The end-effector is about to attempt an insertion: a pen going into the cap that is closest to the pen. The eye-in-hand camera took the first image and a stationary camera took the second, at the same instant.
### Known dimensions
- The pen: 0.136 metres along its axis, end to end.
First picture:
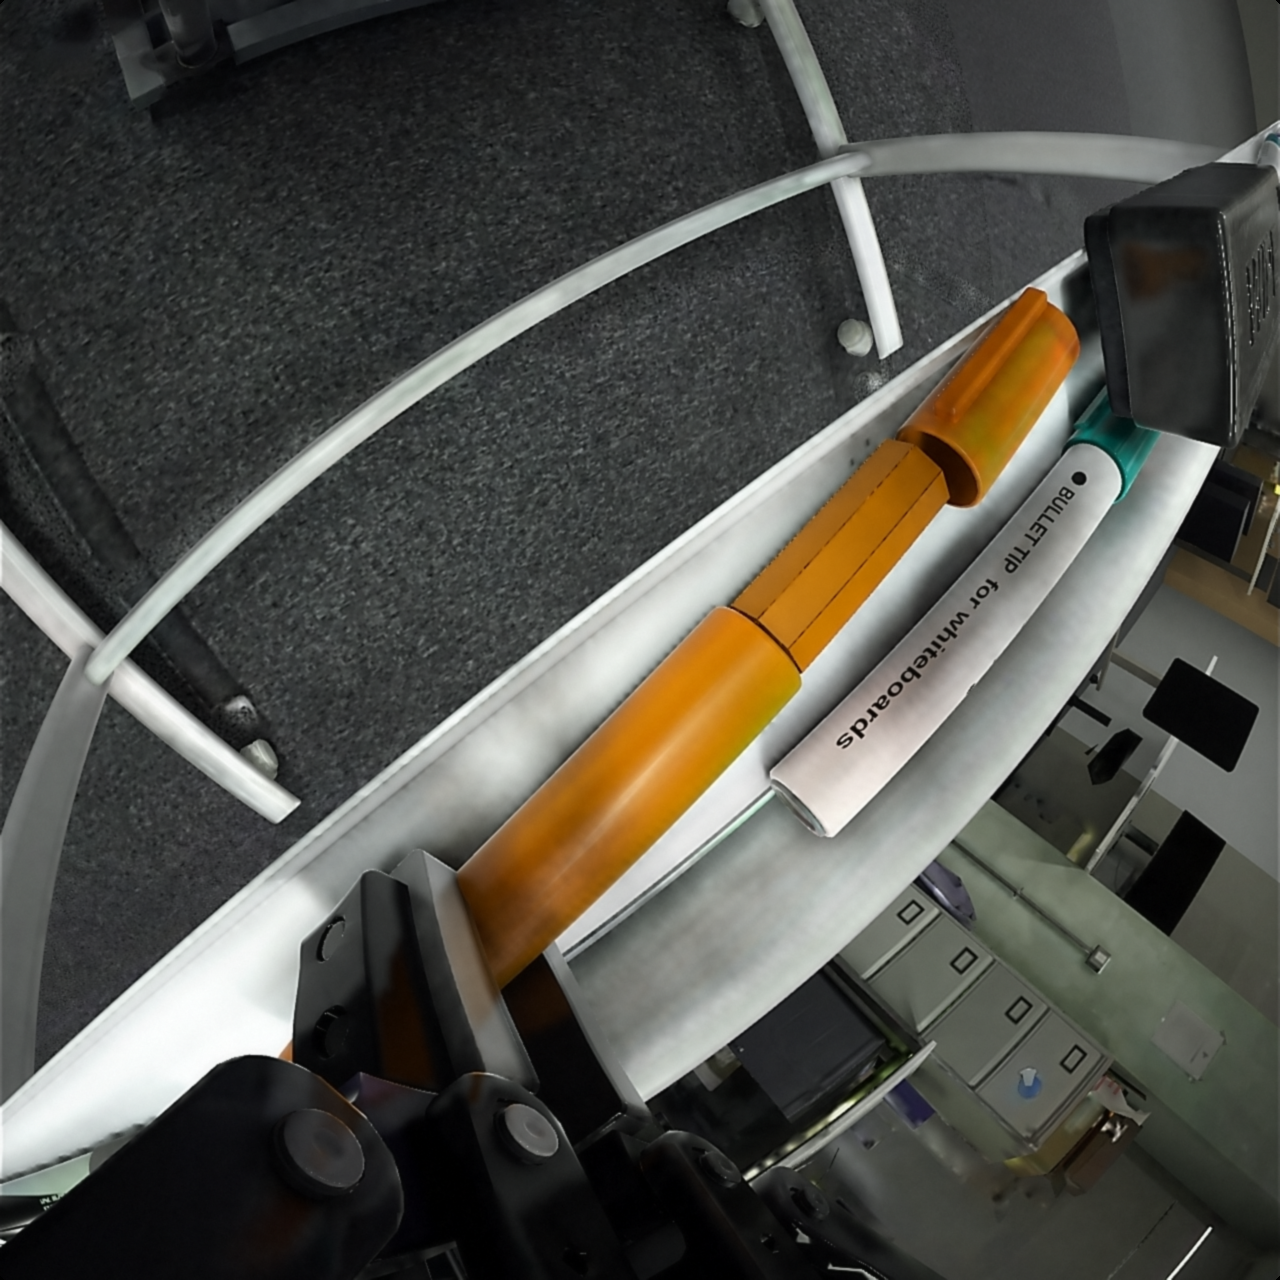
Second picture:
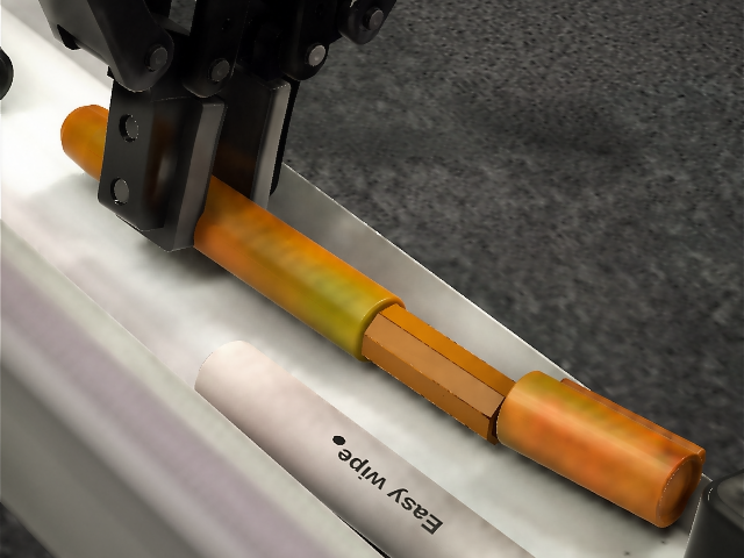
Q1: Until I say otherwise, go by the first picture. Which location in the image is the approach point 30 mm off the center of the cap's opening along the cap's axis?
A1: [813, 614]

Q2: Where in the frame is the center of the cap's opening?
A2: [936, 469]

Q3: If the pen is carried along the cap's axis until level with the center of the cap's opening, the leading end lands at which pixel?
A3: [919, 465]

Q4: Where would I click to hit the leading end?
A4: [911, 474]

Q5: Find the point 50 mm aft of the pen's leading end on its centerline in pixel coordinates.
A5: [688, 721]

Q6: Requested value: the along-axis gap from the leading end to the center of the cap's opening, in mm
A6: 2 mm

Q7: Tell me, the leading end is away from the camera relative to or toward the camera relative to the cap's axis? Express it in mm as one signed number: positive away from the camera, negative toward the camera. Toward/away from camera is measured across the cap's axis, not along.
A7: 2

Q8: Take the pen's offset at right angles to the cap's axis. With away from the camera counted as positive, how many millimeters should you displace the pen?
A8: -2 mm

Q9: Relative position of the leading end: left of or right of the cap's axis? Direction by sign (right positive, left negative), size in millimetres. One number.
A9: -2

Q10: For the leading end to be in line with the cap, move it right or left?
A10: right

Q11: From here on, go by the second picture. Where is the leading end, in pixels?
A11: [509, 416]

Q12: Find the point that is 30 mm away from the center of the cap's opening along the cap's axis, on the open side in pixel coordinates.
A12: [406, 345]

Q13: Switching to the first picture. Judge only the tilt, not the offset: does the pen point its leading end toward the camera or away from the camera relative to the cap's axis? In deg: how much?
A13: away, 5 degrees

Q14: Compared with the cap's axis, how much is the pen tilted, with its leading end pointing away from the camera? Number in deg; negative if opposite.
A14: 5

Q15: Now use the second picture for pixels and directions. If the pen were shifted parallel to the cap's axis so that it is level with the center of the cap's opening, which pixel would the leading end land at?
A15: [518, 421]

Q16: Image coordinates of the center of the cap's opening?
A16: [520, 407]

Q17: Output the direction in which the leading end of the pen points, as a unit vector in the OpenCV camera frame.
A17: [0.71, 0.46, -0.53]

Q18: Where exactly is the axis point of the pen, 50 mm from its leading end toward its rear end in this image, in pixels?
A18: [335, 300]
